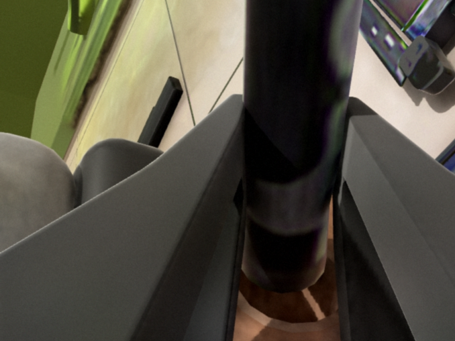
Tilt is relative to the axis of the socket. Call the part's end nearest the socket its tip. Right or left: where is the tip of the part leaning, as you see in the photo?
right
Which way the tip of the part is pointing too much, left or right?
It points too much to the right.
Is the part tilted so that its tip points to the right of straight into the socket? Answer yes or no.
yes
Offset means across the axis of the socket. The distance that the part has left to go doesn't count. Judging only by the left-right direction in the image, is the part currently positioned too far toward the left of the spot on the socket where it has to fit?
Yes
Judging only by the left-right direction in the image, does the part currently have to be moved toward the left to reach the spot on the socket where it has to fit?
No
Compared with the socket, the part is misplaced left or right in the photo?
Left
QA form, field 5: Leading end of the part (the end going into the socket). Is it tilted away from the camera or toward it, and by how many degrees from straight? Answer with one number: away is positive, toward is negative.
10°
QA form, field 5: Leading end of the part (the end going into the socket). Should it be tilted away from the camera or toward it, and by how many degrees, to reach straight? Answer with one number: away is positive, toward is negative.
-10°
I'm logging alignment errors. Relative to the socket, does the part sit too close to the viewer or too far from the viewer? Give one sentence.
It sits too far from the viewer.
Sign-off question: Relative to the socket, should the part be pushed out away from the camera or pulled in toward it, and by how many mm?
In toward the camera, 2.5 mm
